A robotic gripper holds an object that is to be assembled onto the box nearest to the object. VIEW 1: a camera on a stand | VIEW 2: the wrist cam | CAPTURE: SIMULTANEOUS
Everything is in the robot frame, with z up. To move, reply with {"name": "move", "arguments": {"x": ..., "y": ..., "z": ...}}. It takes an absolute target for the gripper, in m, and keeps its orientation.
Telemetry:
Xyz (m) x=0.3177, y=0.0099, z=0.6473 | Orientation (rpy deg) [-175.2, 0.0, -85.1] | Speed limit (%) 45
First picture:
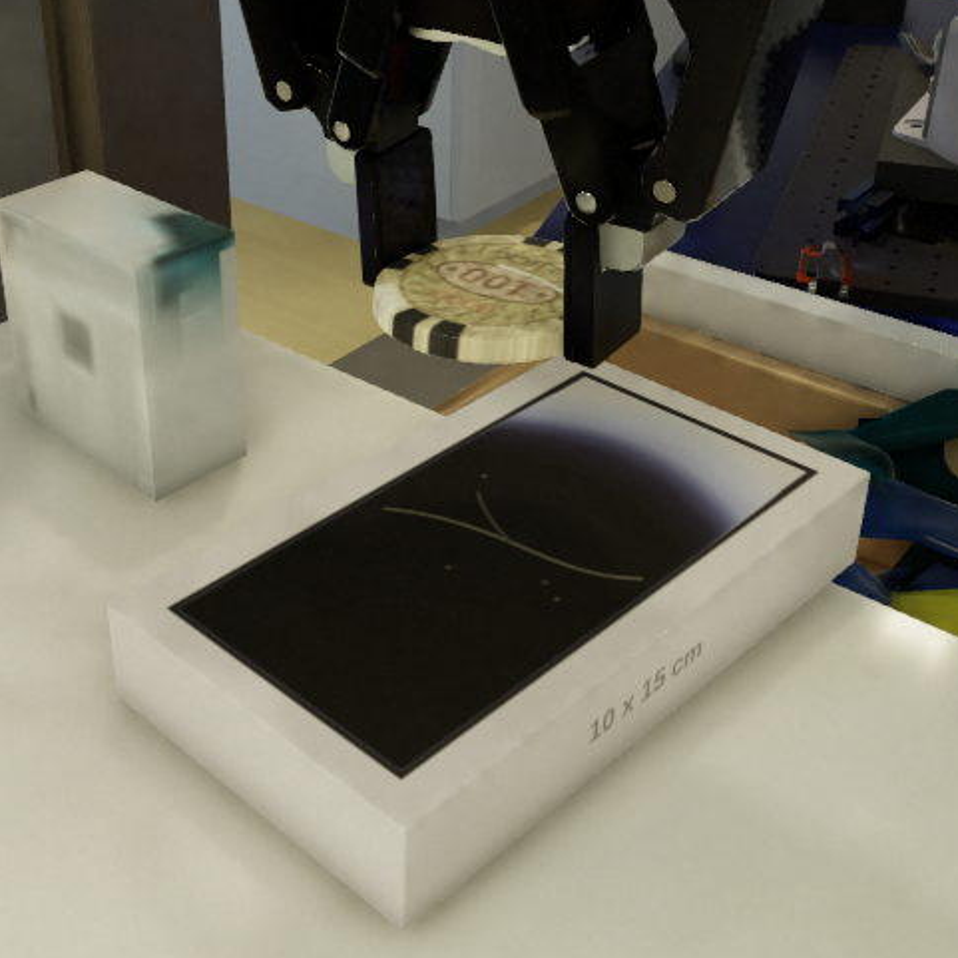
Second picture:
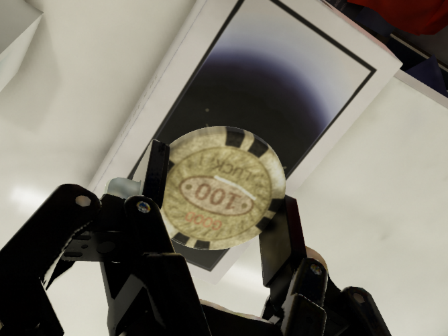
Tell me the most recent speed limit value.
45%
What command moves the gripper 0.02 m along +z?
{"name": "move", "arguments": {"x": 0.3177, "y": 0.0099, "z": 0.6673}}
